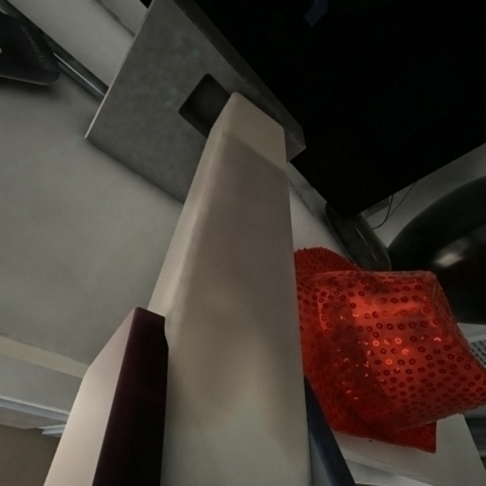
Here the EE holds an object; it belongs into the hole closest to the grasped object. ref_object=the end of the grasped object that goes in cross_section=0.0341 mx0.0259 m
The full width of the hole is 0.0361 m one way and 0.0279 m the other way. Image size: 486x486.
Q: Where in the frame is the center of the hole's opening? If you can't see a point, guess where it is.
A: (217, 117)

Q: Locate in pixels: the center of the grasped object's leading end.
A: (247, 128)

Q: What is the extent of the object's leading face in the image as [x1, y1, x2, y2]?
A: [211, 89, 284, 160]

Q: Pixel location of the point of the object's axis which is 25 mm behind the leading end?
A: (243, 150)

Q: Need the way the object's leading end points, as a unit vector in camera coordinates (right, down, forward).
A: [0.08, -0.73, 0.67]

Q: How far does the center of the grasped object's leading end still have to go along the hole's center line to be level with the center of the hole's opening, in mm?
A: 2 mm

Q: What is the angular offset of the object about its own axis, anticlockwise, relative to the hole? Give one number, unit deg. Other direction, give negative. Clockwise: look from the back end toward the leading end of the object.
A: 10

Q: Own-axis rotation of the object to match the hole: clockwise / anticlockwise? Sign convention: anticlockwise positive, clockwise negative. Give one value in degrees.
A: -10

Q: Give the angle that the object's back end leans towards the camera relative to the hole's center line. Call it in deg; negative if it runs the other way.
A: 1

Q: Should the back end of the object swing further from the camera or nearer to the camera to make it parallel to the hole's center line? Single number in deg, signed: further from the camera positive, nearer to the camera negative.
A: 1

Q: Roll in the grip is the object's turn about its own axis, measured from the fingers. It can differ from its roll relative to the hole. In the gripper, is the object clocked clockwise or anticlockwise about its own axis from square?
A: Anticlockwise
